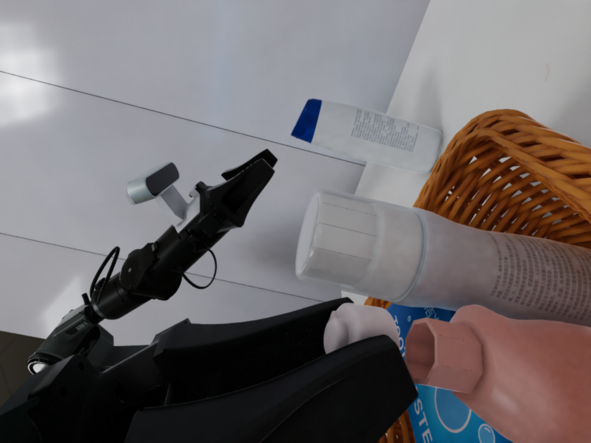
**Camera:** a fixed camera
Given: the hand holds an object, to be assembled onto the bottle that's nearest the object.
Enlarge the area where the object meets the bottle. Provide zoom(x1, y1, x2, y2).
zoom(290, 260, 450, 420)
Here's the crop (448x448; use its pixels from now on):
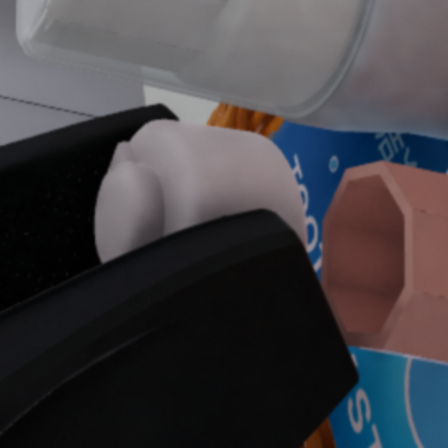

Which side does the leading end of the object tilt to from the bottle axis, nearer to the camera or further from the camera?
Further

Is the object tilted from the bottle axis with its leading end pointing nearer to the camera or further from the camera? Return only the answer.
Further

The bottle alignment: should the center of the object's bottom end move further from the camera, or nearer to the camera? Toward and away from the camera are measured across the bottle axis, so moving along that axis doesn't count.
Nearer

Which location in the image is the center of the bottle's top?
(363, 253)

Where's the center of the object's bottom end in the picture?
(252, 238)

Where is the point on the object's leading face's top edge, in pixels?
(257, 132)

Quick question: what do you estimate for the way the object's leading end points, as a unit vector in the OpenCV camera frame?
[0.95, 0.19, 0.24]

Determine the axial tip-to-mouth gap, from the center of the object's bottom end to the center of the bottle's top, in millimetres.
6.6

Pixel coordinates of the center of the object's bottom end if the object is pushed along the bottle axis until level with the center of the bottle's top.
(302, 249)

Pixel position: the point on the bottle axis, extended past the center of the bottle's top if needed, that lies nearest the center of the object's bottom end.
(306, 242)
